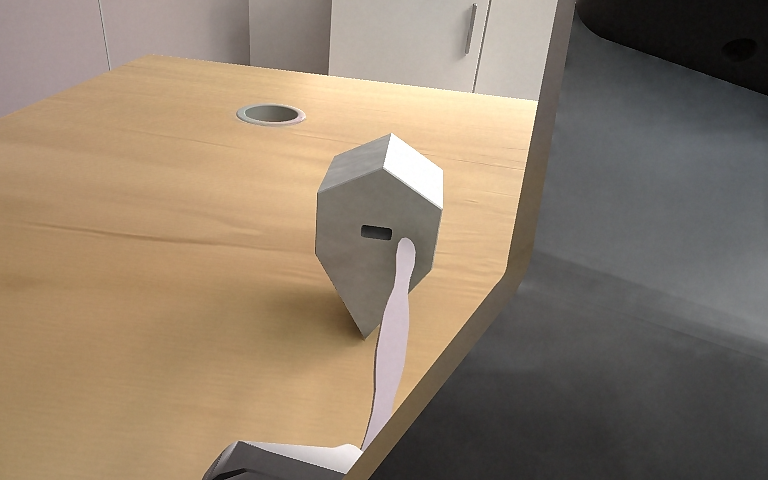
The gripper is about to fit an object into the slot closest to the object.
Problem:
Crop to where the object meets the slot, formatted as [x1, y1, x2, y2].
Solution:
[320, 170, 490, 340]
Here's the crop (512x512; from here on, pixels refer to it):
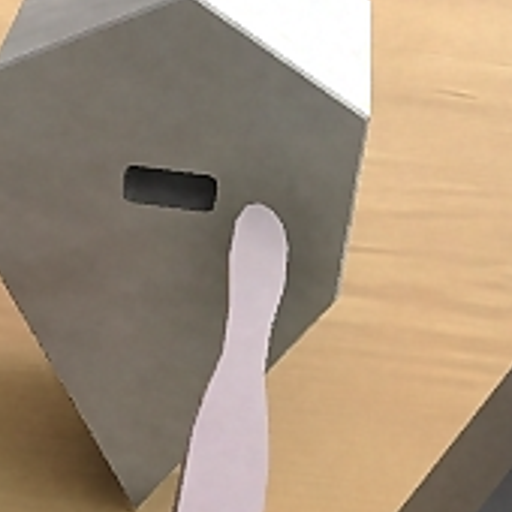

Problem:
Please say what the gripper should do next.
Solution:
Twist the object 23.3° counterclockwise, as seen from its tail end. Shift the object 13.1 mm left and 3.2 mm farther from the camera. Then push it straight in.
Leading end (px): (265, 208)
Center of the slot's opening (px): (169, 189)
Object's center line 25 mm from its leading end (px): (248, 318)
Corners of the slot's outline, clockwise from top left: (124, 164), (218, 176), (214, 213), (121, 201)
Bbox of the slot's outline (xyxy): [121, 164, 218, 213]
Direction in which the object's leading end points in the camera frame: [0.12, -0.52, 0.84]
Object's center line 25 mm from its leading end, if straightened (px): (254, 314)
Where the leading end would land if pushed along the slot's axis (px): (268, 184)
